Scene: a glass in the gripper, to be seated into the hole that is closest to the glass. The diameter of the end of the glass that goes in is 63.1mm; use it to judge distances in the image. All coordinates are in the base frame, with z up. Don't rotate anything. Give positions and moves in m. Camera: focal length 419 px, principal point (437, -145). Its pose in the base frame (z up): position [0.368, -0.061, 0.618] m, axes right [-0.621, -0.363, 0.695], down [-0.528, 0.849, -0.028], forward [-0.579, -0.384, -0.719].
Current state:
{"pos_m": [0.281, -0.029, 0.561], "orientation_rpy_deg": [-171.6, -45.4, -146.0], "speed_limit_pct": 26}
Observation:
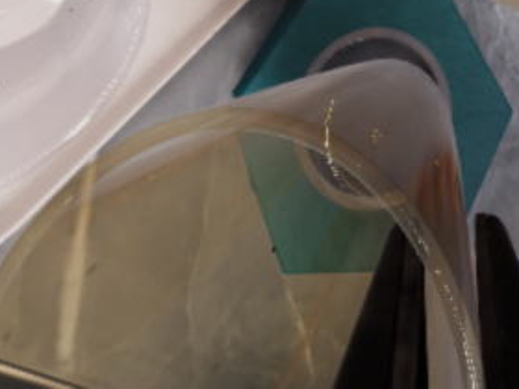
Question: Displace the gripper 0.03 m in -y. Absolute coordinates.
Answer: [0.281, -0.059, 0.561]
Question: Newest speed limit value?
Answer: 26%
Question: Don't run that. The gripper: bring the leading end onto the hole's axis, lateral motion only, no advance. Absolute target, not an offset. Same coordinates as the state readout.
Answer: [0.287, -0.031, 0.555]
